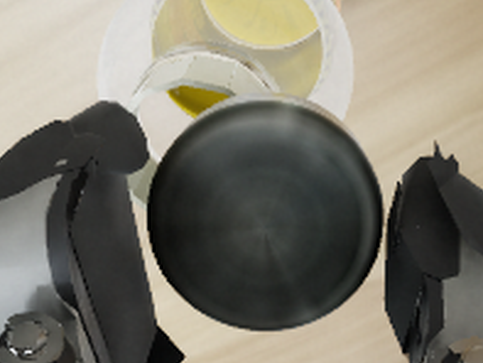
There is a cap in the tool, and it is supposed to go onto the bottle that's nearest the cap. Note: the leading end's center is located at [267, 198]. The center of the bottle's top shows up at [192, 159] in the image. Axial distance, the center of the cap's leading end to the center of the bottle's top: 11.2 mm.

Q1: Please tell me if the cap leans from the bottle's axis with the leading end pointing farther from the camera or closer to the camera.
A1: farther
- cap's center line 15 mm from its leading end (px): [265, 219]
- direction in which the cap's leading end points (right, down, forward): [-0.01, -0.12, 0.99]
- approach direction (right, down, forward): [0.04, -0.37, 0.93]
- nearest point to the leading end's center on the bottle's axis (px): [181, 184]
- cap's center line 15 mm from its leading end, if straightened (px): [260, 240]
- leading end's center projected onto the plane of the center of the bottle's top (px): [271, 172]
